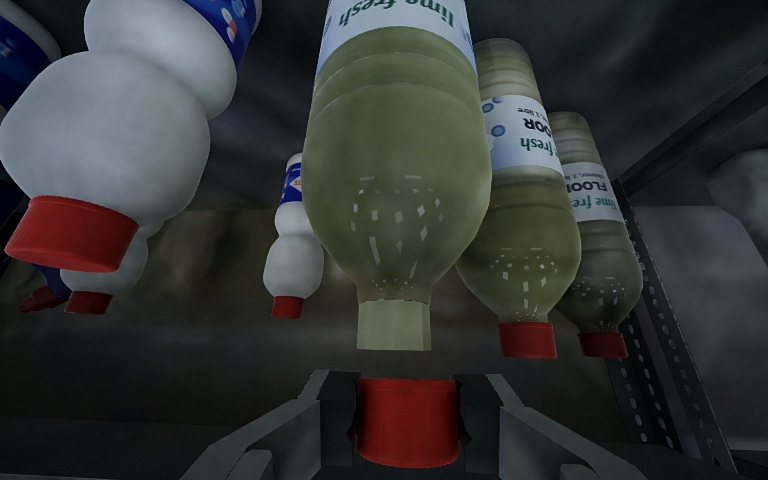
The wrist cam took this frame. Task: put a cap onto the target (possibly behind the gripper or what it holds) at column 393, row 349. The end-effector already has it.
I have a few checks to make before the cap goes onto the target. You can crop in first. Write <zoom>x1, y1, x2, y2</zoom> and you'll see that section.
<zoom>320, 310, 490, 480</zoom>
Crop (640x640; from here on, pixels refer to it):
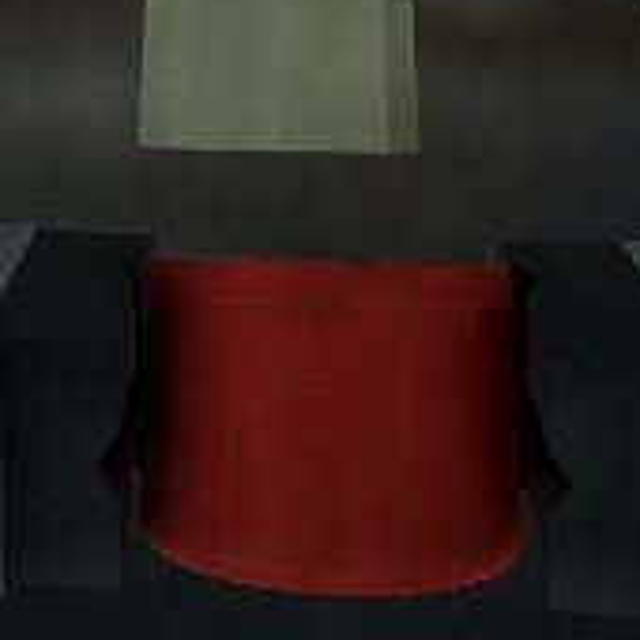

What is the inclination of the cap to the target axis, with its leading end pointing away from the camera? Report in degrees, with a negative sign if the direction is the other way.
+6

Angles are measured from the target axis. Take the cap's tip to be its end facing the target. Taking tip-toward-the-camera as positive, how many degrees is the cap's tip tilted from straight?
-6 degrees

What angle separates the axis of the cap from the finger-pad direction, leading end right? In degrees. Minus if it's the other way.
0

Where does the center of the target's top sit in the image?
(276, 149)

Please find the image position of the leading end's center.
(324, 260)

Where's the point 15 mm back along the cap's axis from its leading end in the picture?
(327, 478)

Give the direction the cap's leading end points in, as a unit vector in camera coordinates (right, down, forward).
[0.02, -0.88, 0.47]

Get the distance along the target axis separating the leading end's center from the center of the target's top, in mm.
9 mm

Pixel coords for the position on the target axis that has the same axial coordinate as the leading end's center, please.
(275, 256)

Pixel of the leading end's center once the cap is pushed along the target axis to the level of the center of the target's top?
(323, 151)

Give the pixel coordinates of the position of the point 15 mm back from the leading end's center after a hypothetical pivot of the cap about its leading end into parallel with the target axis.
(327, 473)
